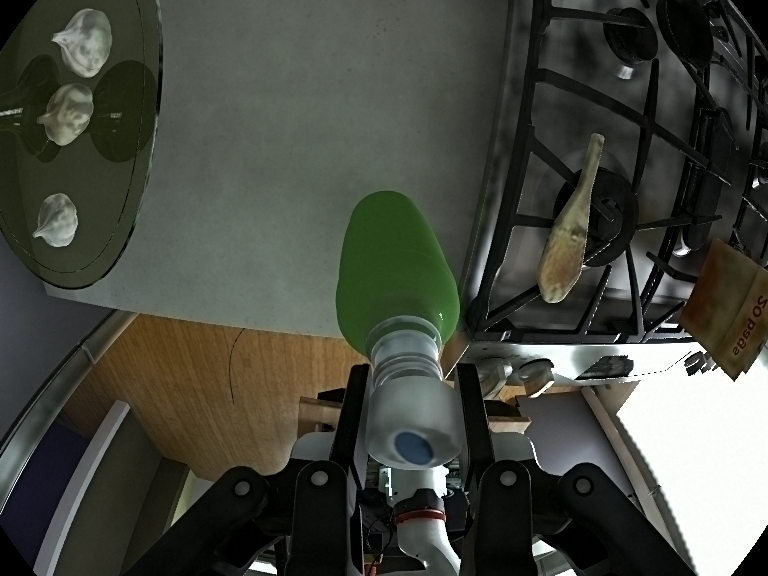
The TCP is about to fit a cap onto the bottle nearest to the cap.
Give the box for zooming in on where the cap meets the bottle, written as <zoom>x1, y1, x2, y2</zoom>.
<zoom>350, 320, 530, 500</zoom>
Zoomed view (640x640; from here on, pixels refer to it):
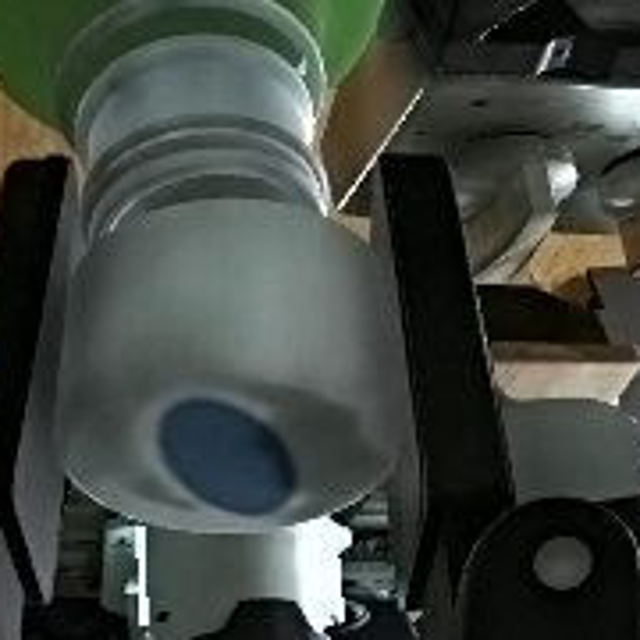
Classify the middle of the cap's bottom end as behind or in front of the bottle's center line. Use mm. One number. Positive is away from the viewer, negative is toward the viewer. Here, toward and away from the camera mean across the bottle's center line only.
-8
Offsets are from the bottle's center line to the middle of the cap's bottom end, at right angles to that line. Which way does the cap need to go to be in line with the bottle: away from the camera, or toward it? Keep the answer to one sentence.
It needs to go away from the camera.
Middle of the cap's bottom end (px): (229, 307)
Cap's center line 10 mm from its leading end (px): (229, 394)
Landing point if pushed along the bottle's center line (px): (214, 195)
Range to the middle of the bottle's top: 12.1 cm
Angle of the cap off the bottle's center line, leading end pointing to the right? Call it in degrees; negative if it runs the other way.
6
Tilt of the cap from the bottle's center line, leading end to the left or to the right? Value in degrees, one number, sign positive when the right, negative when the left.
6
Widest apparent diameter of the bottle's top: 241 px
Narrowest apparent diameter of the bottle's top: 156 px
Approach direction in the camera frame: [-0.03, -0.49, 0.87]
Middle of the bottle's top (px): (210, 248)
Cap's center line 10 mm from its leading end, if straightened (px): (240, 394)
